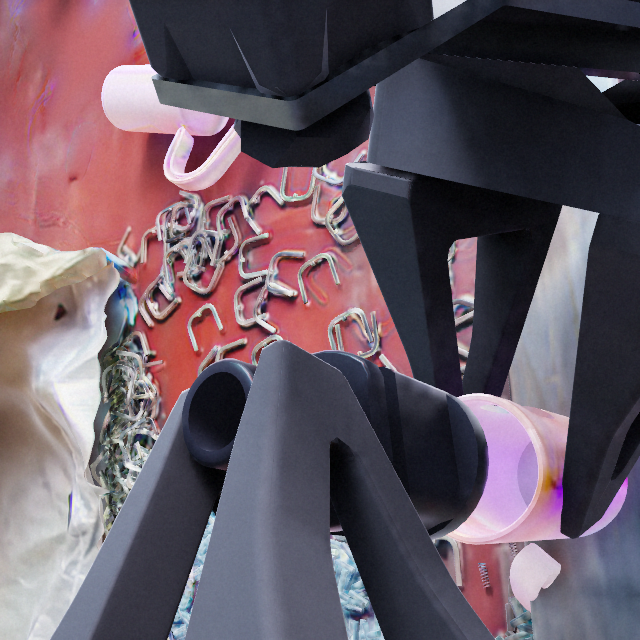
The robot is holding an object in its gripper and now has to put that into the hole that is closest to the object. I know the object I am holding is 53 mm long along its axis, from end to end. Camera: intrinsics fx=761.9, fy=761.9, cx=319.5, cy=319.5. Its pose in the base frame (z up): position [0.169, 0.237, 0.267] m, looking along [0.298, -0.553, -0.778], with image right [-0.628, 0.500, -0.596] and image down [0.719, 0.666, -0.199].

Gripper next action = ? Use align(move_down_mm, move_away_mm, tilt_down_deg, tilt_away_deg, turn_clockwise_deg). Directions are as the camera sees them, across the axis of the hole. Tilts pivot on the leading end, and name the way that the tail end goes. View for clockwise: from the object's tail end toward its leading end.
align(-0.3, 2.2, 4, -2, 0)

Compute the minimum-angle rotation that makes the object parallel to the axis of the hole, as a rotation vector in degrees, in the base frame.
[-4, 2, 0]

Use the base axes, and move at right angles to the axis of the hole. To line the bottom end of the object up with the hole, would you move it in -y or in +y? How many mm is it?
-y, 1.8 mm

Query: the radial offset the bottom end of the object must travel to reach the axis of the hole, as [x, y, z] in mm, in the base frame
[1.3, -1.8, 0.0]

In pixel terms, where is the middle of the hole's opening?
(472, 467)

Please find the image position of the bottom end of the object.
(421, 463)

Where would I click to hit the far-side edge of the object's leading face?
(360, 456)

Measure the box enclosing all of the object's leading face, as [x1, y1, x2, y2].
[360, 389, 491, 541]

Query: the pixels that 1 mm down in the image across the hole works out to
4.8

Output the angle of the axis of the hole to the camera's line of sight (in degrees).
26°

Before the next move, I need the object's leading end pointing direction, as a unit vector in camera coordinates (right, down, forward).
[0.61, 0.27, 0.75]

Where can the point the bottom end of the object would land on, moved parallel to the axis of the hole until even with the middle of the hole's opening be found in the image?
(482, 469)

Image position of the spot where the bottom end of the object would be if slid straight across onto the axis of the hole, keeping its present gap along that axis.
(411, 460)
